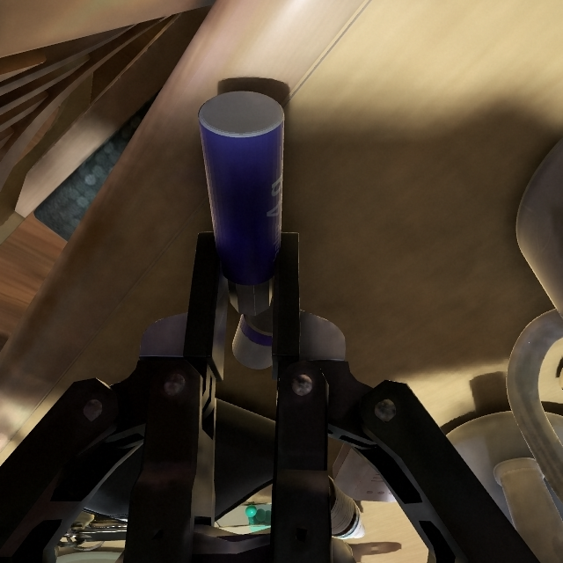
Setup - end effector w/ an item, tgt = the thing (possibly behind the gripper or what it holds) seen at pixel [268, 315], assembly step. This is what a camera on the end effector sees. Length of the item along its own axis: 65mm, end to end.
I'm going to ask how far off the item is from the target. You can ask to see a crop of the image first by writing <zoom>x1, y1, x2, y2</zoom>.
<zoom>160, 190, 350, 380</zoom>
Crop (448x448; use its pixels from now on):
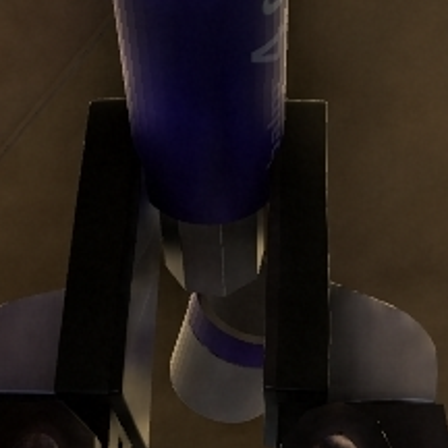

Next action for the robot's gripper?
Swing the item's back end 12.4° to the right and 10.9° further from the camera, pivoting on its leading end. Move the item 7.3 mm to the right and 5.3 mm further from the camera. Then guide it straight in.
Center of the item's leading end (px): [215, 256]
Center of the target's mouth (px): [254, 296]
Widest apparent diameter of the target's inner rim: 102 px
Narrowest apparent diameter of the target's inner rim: 73 px
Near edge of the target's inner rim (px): [242, 333]
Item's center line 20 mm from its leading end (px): [210, 157]
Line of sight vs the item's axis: 37.1°
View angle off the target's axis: 44.2°
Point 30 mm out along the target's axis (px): [314, 144]
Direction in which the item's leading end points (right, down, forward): [-0.03, 0.63, 0.77]
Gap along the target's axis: 10.1 mm
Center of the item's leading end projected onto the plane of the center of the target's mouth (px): [198, 304]
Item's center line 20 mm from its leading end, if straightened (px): [252, 147]
